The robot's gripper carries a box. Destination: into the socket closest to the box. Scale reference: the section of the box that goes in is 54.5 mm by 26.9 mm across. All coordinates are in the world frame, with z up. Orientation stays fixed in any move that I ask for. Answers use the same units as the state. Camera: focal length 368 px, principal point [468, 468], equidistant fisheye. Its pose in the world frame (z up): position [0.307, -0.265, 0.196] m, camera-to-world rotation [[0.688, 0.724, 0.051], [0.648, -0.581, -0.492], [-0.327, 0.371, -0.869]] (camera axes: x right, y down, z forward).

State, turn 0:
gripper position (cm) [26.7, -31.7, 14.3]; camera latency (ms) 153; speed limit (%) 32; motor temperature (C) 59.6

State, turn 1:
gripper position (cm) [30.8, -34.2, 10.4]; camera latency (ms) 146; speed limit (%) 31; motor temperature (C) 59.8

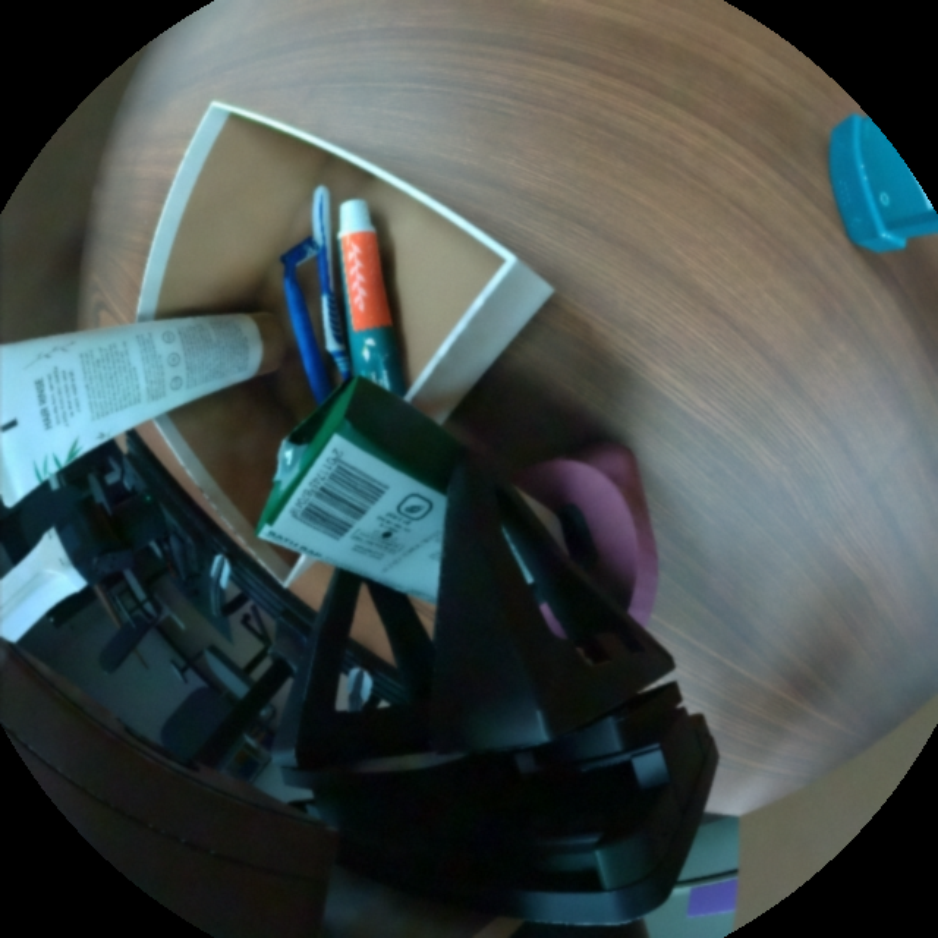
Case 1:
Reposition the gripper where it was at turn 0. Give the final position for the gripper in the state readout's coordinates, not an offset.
[26.7, -31.7, 14.3]
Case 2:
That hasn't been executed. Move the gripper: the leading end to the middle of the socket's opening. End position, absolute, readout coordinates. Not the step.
[31.3, -33.9, 10.4]
